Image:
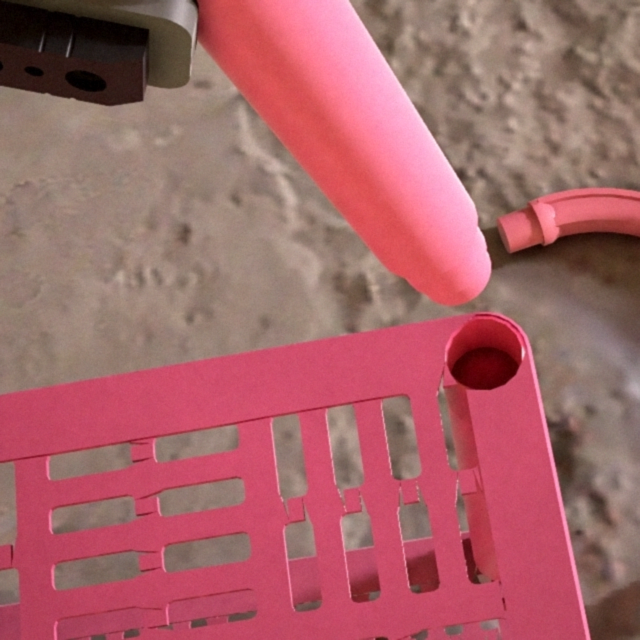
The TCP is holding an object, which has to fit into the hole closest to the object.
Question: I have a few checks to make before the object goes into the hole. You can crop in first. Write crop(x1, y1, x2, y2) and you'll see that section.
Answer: crop(240, 20, 610, 390)
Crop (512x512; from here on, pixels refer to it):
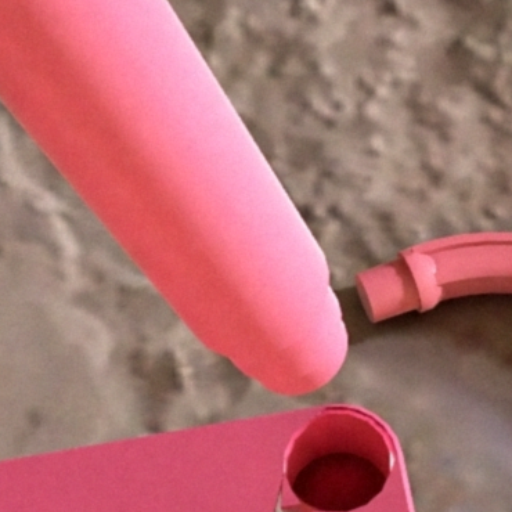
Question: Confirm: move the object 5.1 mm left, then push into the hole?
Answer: Not yet. That move goes the wrong way. Swing the object's back end 13 degrees right, pivoting on its lower end. Move the object 5.1 mm right. Then push it straight in.
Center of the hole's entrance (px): (337, 462)
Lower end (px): (297, 347)
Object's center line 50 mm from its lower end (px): (205, 219)
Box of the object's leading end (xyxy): [248, 300, 347, 395]
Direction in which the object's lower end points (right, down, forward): [0.36, 0.36, 0.86]
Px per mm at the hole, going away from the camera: 4.6
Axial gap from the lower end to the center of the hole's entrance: 56.2 mm
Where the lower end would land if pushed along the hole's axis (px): (311, 463)
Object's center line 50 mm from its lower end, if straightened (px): (280, 208)
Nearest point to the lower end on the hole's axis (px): (326, 346)
